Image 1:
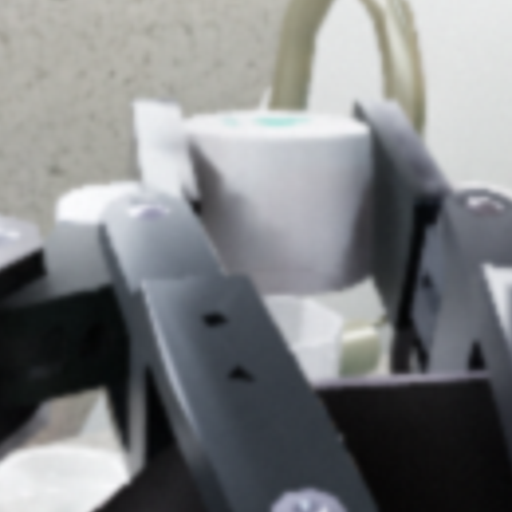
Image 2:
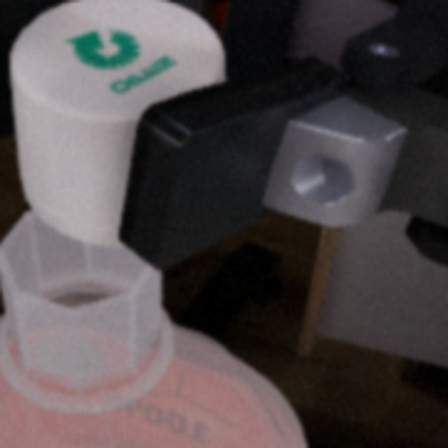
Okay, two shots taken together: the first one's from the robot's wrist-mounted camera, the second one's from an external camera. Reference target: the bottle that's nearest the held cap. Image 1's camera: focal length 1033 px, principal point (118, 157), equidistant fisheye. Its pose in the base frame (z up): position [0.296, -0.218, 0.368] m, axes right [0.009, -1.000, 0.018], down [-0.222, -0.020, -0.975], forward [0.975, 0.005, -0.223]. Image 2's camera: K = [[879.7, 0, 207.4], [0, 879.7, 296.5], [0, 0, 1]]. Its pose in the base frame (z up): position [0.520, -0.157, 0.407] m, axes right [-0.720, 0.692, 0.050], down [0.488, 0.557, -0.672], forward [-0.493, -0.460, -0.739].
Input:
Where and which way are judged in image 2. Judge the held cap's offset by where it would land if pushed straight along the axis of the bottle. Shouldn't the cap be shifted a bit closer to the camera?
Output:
Yes
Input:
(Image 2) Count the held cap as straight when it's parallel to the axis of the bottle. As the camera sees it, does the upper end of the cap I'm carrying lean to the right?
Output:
No
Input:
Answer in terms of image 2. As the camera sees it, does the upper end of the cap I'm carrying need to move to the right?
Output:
Yes
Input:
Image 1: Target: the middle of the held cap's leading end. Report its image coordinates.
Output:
(271, 268)
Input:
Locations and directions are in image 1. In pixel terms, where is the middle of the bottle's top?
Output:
(267, 320)
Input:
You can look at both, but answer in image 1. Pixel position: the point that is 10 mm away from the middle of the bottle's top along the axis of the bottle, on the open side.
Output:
(271, 265)
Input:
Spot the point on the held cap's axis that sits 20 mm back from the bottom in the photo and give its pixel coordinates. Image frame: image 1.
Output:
(275, 143)
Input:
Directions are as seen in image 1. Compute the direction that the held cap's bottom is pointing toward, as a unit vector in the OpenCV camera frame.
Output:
[0.00, 0.99, 0.17]
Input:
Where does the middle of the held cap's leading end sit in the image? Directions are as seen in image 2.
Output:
(126, 173)
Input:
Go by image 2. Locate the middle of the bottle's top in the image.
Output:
(78, 252)
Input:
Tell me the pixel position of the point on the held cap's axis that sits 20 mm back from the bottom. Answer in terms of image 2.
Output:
(118, 68)
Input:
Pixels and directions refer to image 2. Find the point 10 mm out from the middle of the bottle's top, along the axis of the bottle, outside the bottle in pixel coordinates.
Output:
(75, 207)
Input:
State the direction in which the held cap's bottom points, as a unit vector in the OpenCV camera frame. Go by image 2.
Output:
[-0.02, 0.63, 0.77]
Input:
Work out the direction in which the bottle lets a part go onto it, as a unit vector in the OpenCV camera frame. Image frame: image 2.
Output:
[-0.05, 0.67, 0.74]
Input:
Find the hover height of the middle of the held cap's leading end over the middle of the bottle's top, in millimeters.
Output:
13 mm
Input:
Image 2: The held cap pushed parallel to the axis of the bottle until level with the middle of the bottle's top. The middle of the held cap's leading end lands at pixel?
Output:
(127, 231)
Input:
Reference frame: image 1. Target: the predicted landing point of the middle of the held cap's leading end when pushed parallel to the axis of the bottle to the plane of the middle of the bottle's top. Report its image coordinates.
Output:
(266, 341)
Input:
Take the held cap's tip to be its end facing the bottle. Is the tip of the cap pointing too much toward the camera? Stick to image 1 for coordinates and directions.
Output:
Yes
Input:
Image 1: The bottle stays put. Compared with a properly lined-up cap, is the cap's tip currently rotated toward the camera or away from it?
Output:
The tip is rotated 3° toward the camera.
